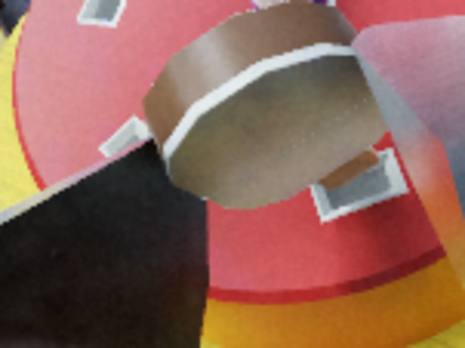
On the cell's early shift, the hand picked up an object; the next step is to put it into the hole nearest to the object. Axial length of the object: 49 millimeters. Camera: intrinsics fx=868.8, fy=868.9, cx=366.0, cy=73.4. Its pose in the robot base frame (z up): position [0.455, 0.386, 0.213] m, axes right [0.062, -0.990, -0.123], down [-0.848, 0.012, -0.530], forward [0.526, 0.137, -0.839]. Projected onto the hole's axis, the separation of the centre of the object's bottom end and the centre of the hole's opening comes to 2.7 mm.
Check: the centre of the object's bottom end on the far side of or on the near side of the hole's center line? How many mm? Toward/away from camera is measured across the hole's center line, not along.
far side, 0.6 mm
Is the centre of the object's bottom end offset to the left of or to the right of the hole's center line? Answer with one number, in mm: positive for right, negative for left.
0.5
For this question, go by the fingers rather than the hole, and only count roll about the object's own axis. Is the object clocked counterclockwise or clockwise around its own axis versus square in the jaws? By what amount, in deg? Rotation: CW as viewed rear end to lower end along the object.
counterclockwise, 11 degrees
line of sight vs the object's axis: 22 degrees
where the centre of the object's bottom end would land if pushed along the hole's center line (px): [359, 180]
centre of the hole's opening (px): [357, 184]
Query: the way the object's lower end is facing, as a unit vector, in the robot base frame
[0.21, -0.15, -0.96]
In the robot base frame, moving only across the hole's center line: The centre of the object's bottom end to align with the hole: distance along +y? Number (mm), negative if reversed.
0.3
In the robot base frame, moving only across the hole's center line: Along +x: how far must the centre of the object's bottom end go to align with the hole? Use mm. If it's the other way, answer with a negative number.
-0.7
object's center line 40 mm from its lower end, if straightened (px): [310, 20]
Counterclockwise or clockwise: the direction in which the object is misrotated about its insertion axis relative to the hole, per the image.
counterclockwise
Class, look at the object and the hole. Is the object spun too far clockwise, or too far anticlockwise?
anticlockwise
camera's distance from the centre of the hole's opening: 13.5 cm
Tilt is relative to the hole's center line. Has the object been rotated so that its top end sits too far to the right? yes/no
no
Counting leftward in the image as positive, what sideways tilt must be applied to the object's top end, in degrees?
-12°
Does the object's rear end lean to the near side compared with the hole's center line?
yes
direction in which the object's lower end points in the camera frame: [0.28, 0.33, 0.90]
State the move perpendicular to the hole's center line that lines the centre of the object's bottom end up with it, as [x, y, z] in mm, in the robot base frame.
[-0.7, 0.3, 0.0]
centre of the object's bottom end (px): [357, 172]
